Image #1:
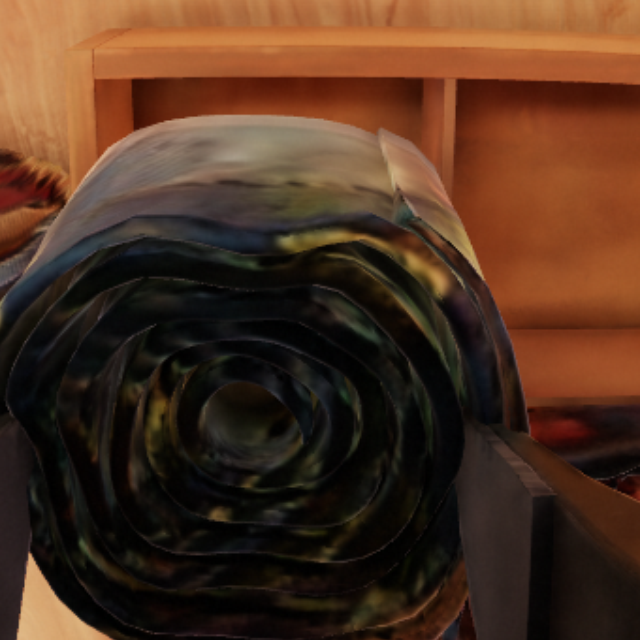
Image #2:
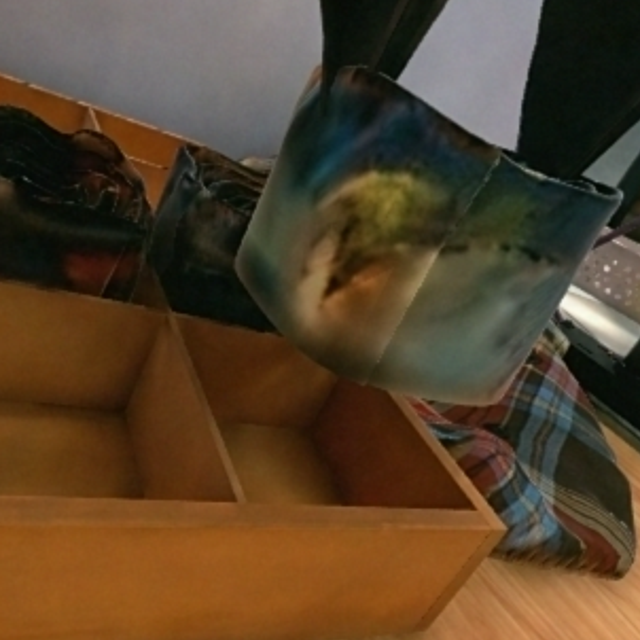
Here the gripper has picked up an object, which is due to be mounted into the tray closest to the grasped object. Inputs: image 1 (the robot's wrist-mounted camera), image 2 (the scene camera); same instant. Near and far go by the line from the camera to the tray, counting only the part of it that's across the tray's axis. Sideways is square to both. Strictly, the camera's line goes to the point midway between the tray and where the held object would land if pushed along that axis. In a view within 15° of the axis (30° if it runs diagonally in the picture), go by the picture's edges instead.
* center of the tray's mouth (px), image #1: (269,246)
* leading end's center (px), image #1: (263,302)
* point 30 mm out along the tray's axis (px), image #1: (263,292)
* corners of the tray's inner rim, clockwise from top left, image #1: (93,77), (446,76), (431,399), (114,396)
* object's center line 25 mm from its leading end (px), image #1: (258,360)
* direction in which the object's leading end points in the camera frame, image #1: [0.01, -0.38, 0.93]
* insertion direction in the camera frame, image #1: [0.03, -0.32, 0.95]
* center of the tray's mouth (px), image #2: (315,407)
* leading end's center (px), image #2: (363,321)
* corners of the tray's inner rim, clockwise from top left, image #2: (173,315), (355,350), (478,512), (248,505)
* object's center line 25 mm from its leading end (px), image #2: (400,249)
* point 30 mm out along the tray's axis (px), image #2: (359,332)
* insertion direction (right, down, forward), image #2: [-0.41, 0.84, 0.36]
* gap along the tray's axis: 33.6 mm
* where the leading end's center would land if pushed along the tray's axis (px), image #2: (314,405)
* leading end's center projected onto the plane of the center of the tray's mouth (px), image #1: (271,249)

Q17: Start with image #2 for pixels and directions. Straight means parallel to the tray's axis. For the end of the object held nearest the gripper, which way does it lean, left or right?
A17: left

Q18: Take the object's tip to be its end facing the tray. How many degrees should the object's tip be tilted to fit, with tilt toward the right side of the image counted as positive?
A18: -2.9°

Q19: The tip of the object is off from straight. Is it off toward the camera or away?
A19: toward

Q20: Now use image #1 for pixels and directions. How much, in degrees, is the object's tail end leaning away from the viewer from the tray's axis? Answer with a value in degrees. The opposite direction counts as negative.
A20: 3.1

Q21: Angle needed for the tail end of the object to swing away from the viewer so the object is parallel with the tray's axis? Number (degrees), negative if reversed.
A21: -3.1
